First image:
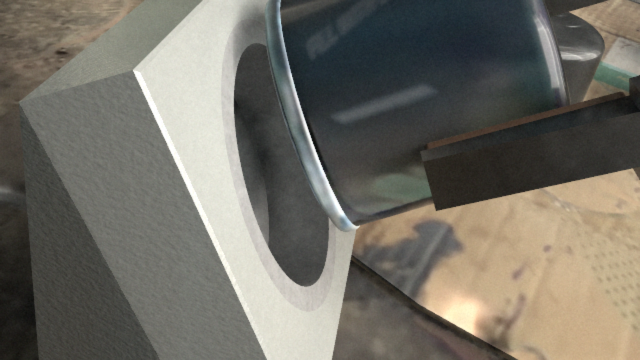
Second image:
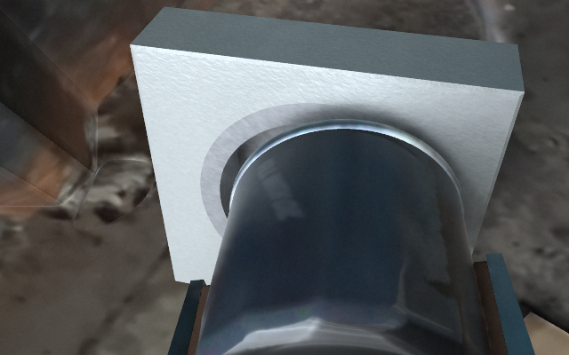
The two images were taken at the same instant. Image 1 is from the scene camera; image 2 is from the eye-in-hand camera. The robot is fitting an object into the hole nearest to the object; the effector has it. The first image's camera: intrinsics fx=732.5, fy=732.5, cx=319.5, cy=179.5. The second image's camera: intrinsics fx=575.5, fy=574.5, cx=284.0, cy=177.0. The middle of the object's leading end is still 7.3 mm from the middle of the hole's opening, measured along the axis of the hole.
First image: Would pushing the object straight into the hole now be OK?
Not yet. Tilt the object's back end 4 deg toward the bottom of the picture and 6 deg toward the viewer, pivoting on its leading end. Shift the object 11.4 mm toward the bottom of the picture and 3.4 mm toward the viewer. Then guide it straight in.
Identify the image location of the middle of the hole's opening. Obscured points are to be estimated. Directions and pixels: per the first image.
[287, 164]
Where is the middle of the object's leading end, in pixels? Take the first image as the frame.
[306, 117]
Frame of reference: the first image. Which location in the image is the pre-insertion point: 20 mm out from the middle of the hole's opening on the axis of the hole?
[356, 148]
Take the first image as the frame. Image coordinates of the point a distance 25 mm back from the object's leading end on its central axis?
[391, 89]
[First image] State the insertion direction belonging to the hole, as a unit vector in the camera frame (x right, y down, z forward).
[-0.94, 0.20, 0.28]
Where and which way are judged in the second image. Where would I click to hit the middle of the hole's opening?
[322, 211]
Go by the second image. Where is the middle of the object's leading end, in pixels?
[344, 210]
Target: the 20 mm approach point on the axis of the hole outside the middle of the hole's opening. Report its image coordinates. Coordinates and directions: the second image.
[310, 257]
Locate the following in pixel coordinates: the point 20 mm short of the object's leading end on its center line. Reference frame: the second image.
[343, 260]
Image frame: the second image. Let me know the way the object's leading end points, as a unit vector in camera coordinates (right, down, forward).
[0.10, -0.63, 0.77]
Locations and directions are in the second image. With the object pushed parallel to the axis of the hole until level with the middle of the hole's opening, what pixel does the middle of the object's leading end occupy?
[348, 194]
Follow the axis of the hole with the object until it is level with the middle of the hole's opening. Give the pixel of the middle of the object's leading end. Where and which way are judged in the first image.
[282, 123]
